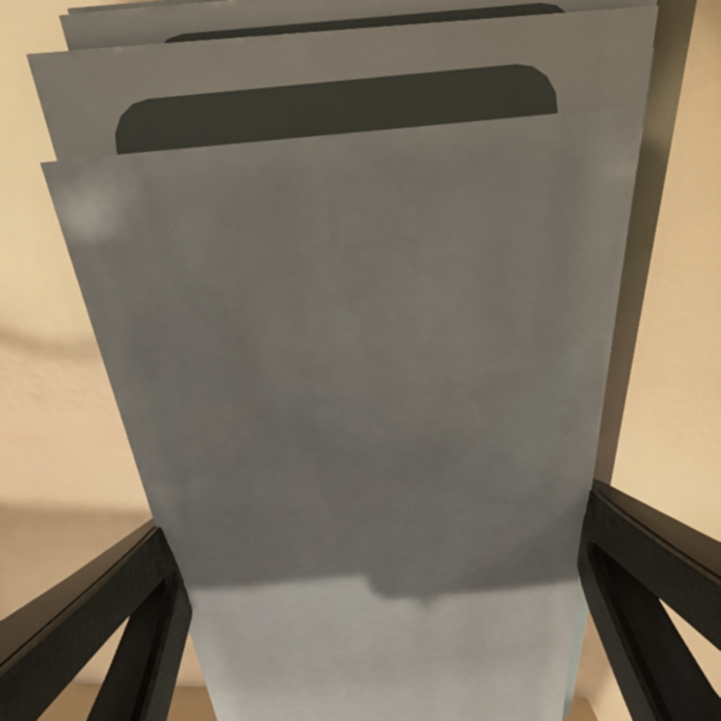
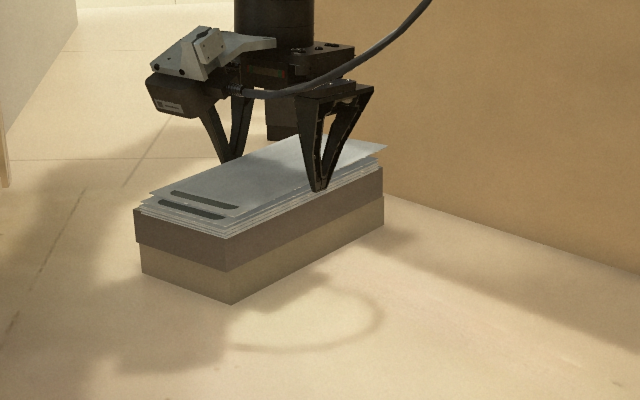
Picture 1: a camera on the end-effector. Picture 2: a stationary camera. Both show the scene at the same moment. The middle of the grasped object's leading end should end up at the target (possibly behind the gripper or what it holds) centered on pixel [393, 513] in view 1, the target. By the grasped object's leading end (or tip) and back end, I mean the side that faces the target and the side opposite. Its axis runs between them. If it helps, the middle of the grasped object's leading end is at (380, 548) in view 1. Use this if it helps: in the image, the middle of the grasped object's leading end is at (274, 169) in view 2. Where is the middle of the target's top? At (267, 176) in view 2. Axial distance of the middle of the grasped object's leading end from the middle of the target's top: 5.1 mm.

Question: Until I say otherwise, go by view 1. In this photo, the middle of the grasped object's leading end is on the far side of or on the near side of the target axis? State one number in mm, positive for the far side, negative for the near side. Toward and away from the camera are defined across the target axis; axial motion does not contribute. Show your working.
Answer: View 1: leading end at (380, 548), target at (393, 513)
View 2: leading end at (274, 169), target at (267, 176)
Let g be the gap along the axis, d the offset away from view 1's camera, and s the offset to the right in view 1
s ≈ -3.6 mm
In view 1 it looks 6.5 mm out along the axis: 0.66 g + 0.75 d + 0.02 s = 6.5
In view 2 it looks 5.1 mm out along the axis: 0.95 g + 0.24 d + 0.2 s = 5.1
Solving: g = 5.0 mm, d = 4.3 mm
Final answer: 4.3

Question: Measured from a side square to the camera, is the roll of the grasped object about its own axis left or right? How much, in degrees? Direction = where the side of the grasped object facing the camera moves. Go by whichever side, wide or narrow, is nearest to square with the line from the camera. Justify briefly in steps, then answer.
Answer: Across its leading end, its midline runs from (176, 565) to (583, 532)
Square to the camera, that would run from (177, 568) to (583, 529)
So it's rolled about 1° right
Final answer: Right, 1 deg

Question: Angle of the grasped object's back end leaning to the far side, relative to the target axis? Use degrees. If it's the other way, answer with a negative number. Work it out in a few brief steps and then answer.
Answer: Leading end at (380, 548)
10 mm back along its center line: (384, 589)
If it were straight, that would be at (384, 590)
The difference has a component of 0.8 px to the near side
At about 3.96 px/mm, that's 0.8 / 3.96 = 0.2 mm
Its back end leans asin(0.2 / 10) = 1° that way, so its leading end points to the far side
Final answer: -1

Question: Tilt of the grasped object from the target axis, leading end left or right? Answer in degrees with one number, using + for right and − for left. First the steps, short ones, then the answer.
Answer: Leading end at (380, 548)
10 mm back along its center line: (384, 589)
If it were straight, that would be at (384, 590)
The difference has a component of 0.3 px right
At about 5.44 px/mm, that's 0.3 / 5.44 = 0.1 mm
Its back end leans asin(0.1 / 10) = 1° that way, so its leading end points left
Final answer: -1

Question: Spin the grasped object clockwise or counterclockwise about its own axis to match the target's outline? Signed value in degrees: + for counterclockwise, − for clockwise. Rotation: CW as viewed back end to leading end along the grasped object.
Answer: 0

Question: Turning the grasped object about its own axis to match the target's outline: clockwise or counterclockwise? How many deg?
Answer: 0 deg
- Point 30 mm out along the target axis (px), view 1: (413, 652)
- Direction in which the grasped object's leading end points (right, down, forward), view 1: [-0.03, -0.37, 0.93]
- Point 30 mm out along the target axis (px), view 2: (266, 138)
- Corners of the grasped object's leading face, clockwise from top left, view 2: (148, 193), (305, 132), (386, 147), (234, 217)
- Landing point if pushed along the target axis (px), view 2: (275, 175)
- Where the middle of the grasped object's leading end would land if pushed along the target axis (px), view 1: (378, 530)
